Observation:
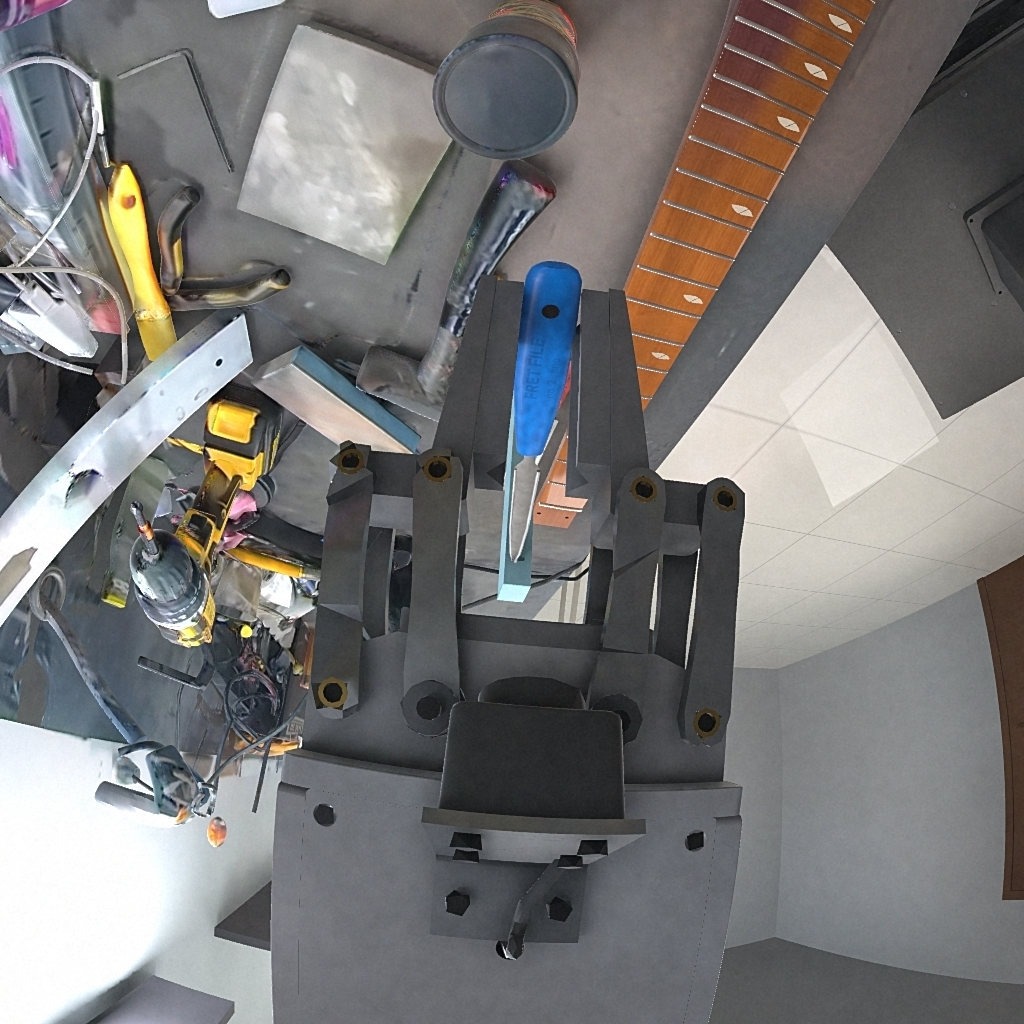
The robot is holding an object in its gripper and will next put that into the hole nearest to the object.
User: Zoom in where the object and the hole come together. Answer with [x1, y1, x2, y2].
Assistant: [460, 500, 560, 600]
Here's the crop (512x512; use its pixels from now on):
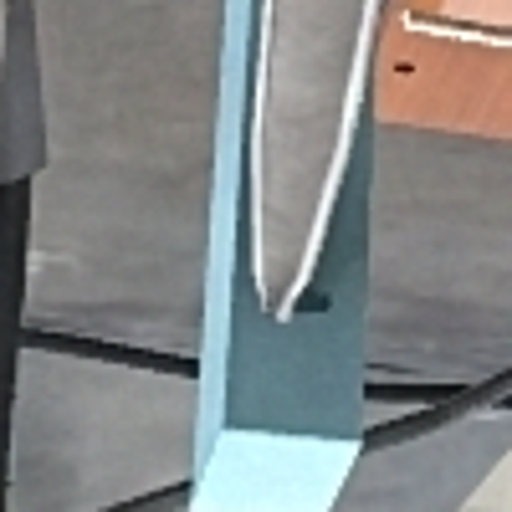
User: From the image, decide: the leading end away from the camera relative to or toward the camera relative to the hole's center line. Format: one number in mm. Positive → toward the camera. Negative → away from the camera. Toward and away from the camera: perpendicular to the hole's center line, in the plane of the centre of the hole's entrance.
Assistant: +2.9
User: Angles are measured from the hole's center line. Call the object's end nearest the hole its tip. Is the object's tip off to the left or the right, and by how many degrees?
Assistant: The right, 5°
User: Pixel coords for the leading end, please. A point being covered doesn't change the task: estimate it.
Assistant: [277, 314]
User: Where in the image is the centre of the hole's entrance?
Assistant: [295, 300]
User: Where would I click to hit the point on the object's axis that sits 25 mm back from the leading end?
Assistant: [290, 221]
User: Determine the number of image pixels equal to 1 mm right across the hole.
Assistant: 8.8
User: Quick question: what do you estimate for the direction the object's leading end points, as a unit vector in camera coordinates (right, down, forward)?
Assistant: [-0.05, 0.48, 0.88]
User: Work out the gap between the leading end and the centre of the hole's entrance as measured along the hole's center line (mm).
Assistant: 0.8 mm
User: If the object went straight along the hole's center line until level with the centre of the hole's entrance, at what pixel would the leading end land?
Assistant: [276, 317]
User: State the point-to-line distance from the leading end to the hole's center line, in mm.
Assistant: 3.2 mm
